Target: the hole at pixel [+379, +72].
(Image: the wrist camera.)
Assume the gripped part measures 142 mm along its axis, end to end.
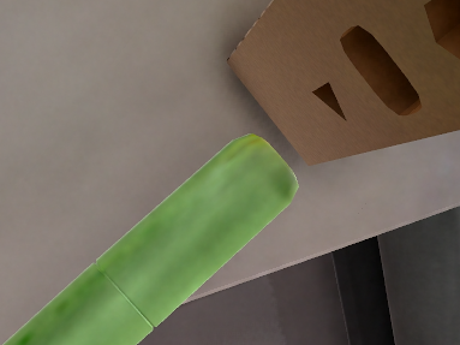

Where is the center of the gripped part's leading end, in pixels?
(275, 158)
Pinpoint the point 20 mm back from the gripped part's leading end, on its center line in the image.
(194, 230)
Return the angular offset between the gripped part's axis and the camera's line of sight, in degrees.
72.6
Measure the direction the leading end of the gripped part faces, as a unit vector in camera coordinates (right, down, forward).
[0.74, -0.67, 0.01]
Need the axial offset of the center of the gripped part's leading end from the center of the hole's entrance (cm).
2.05
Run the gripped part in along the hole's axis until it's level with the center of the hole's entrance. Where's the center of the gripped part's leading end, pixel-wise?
(362, 87)
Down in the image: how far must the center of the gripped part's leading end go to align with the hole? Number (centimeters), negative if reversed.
-0.02
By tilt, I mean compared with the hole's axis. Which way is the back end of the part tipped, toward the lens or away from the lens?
Toward the lens
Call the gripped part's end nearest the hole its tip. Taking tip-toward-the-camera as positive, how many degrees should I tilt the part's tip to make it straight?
3.3 degrees
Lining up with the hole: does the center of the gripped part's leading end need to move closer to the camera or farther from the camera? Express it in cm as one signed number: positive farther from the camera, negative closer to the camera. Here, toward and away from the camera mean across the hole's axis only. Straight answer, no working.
-0.87
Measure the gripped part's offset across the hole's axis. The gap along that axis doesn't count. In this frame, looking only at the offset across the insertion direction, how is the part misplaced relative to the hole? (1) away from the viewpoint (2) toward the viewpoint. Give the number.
1
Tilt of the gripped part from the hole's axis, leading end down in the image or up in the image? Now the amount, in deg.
2.8° up
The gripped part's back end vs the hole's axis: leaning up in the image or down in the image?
Down
